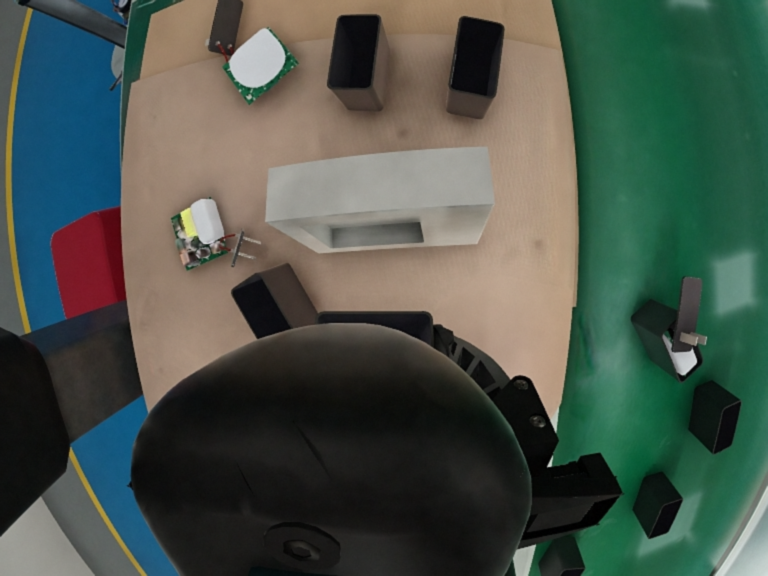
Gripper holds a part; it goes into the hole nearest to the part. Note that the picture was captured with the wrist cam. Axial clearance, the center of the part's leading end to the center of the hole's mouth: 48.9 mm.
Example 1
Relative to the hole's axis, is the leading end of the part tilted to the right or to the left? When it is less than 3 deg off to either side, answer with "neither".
neither
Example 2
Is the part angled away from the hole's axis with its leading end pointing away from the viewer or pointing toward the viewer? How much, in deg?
12 deg away
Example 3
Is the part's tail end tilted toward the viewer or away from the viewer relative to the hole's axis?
Toward
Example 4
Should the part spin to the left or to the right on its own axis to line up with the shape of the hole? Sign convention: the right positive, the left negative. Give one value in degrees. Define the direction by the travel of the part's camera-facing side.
-9
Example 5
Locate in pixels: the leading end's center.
(375, 323)
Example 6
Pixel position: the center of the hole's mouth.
(368, 234)
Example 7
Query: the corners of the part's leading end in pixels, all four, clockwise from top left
(317, 311), (430, 310), (420, 332), (332, 332)
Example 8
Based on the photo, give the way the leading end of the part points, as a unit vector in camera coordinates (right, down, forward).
[0.00, -0.95, 0.32]
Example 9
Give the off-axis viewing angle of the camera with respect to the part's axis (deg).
77
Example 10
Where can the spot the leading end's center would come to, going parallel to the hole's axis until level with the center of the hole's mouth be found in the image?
(372, 232)
